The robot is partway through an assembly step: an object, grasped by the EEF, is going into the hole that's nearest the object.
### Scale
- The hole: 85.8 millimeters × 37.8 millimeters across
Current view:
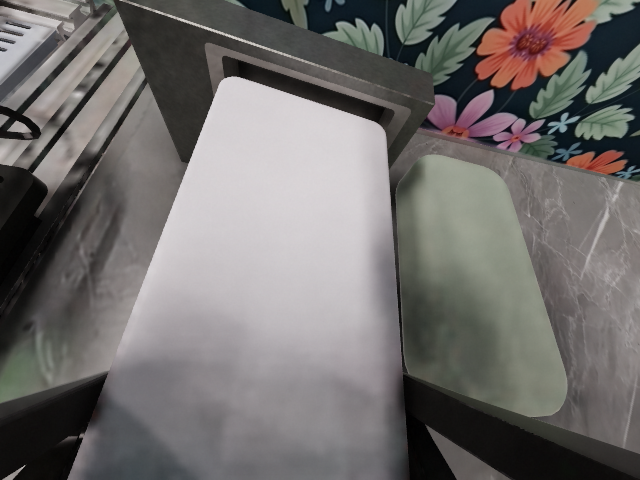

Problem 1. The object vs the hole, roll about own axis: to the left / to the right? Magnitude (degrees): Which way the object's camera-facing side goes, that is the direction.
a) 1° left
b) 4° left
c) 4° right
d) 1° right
c
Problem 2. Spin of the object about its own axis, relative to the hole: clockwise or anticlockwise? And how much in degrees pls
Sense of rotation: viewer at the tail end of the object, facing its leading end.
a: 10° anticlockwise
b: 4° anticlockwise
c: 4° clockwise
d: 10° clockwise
c
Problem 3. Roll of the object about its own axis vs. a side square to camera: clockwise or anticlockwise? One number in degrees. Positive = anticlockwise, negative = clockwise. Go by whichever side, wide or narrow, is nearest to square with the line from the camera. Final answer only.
-7
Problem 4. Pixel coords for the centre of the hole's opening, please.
(306, 118)
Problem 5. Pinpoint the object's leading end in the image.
(304, 126)
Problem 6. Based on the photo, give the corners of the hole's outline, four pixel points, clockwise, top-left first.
(221, 54), (396, 111), (366, 163), (230, 124)
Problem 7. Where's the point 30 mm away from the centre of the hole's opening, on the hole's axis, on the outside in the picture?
(295, 158)
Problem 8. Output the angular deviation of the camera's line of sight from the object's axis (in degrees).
40
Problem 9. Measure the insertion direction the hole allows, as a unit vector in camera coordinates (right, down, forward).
[0.15, -0.88, 0.45]
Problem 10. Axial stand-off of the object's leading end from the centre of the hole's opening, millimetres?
6.5 mm
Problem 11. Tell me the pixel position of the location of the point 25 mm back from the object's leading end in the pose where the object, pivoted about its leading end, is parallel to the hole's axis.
(294, 160)
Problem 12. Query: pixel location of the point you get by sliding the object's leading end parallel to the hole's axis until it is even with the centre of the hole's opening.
(306, 118)
